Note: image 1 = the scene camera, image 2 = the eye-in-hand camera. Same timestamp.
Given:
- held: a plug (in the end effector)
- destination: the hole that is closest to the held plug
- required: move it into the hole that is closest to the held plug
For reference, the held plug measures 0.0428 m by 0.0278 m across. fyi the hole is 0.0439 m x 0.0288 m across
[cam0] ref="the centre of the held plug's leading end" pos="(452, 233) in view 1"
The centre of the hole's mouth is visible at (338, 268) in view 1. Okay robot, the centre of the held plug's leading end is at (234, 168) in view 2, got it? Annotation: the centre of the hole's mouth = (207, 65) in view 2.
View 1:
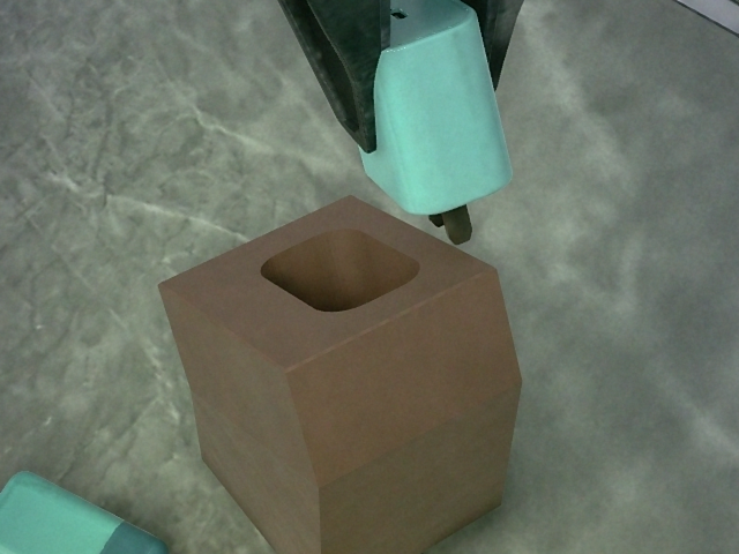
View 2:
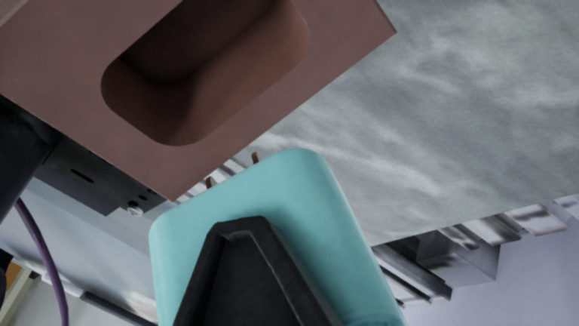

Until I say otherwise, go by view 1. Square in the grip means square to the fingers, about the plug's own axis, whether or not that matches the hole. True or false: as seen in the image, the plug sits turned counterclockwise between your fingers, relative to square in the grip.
False

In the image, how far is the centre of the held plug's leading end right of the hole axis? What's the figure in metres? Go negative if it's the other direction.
0.0290

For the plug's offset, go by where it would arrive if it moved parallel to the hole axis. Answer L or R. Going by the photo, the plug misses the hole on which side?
R

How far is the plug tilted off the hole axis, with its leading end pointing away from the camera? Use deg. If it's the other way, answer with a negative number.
0

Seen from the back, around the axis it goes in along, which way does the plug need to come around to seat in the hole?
Counterclockwise

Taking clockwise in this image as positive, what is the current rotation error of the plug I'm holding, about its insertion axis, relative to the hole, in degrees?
+11°
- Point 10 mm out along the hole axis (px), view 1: (329, 232)
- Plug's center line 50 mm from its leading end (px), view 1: (405, 44)
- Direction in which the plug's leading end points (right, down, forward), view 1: [0.24, 0.87, 0.44]
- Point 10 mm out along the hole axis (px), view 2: (216, 92)
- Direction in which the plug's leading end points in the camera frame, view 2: [-0.27, -0.65, 0.71]
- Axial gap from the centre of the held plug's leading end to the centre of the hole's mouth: 0.0025 m
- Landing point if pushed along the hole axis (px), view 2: (232, 162)
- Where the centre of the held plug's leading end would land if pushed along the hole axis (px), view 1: (454, 242)

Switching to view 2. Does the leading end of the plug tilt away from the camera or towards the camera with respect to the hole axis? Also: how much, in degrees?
0°

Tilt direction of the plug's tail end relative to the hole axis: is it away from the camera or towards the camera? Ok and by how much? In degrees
0°
